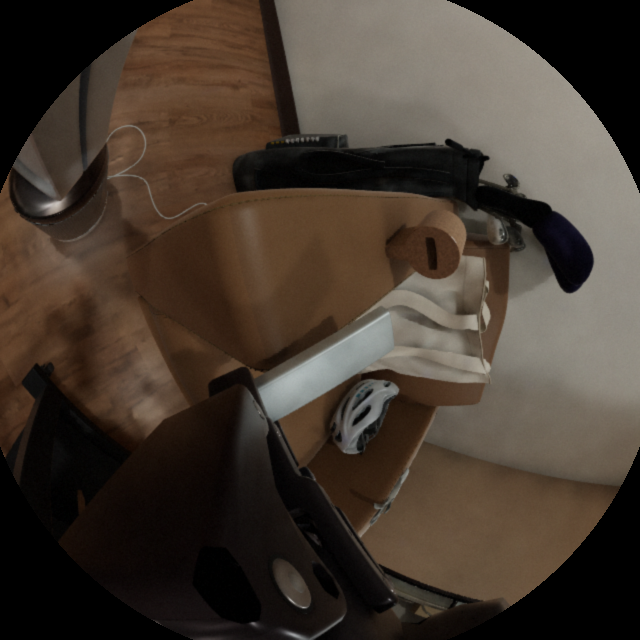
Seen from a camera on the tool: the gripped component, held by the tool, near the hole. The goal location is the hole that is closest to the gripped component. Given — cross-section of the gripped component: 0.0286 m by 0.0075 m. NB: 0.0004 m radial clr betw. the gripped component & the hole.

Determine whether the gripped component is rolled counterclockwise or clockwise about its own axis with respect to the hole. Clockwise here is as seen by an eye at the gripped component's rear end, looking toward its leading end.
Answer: clockwise

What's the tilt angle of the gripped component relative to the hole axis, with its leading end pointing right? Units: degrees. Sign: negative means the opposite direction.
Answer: +25

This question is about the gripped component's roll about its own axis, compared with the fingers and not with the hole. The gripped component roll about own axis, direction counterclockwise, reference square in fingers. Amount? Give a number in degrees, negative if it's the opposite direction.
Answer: -6
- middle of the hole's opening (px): [431, 254]
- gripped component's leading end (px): [389, 329]
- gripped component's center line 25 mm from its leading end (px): [350, 353]
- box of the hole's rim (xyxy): [425, 237, 437, 269]
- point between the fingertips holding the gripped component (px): [245, 400]
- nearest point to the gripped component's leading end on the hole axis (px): [388, 328]
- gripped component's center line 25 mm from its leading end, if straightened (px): [367, 362]
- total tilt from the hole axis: 27°
